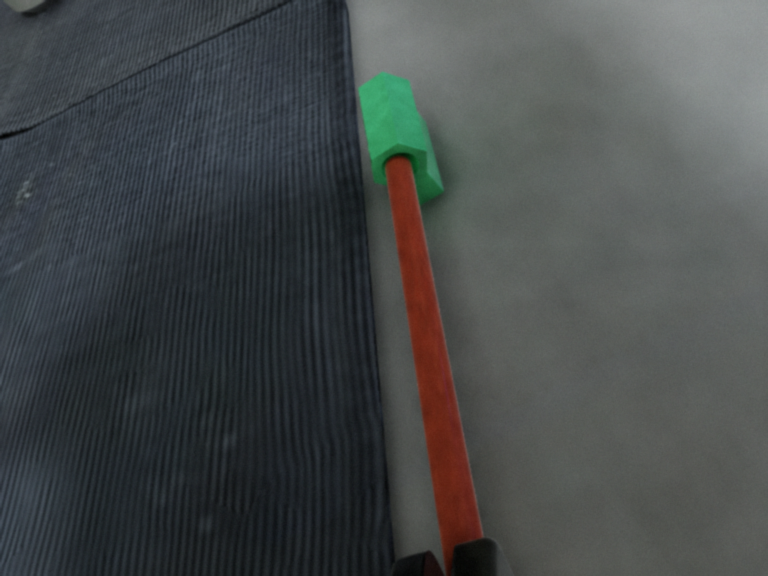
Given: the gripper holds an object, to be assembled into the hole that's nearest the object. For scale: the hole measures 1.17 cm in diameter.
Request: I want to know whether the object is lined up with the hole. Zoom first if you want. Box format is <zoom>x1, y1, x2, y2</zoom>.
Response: <zoom>360, 120, 470, 230</zoom>
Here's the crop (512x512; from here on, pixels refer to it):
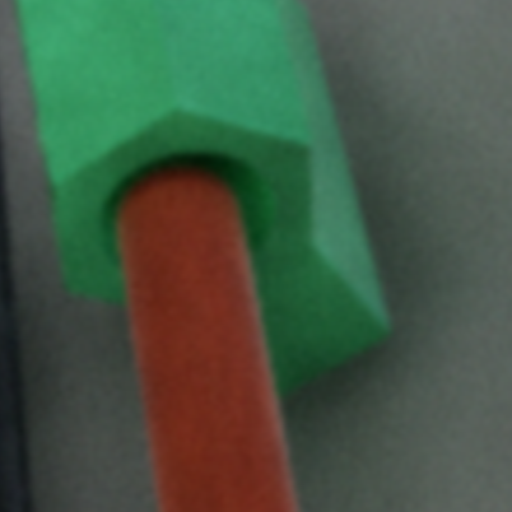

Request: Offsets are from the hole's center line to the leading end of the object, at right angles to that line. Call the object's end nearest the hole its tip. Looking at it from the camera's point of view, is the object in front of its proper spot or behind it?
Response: front

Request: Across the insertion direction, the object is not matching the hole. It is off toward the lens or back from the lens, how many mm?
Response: Toward the lens, 2 mm.

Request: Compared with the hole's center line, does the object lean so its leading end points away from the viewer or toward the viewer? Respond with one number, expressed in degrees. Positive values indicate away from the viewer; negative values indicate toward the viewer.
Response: 5

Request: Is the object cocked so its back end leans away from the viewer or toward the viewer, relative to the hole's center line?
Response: toward

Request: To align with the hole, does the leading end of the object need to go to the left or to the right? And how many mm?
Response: 1 mm right
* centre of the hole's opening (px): (186, 220)
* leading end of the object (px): (176, 212)
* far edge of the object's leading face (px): (186, 259)
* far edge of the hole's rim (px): (199, 282)
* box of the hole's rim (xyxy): [98, 152, 274, 285]
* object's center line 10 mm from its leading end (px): (193, 311)
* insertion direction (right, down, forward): [-0.13, -0.80, 0.59]
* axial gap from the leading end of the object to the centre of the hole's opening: 1 mm
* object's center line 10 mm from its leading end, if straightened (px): (199, 320)
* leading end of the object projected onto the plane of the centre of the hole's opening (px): (174, 200)
